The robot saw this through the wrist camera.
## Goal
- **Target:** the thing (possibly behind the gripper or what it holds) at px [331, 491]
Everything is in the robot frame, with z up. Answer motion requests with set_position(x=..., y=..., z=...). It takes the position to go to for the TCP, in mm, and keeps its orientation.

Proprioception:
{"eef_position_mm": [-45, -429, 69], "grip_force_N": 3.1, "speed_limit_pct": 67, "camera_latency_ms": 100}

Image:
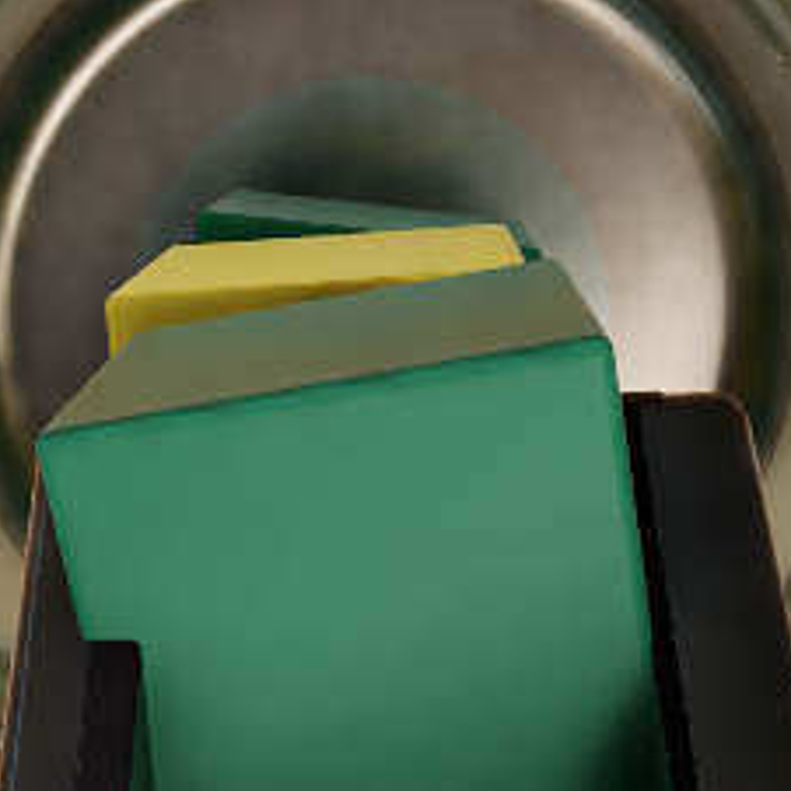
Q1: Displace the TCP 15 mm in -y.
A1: set_position(x=-45, y=-444, z=69)
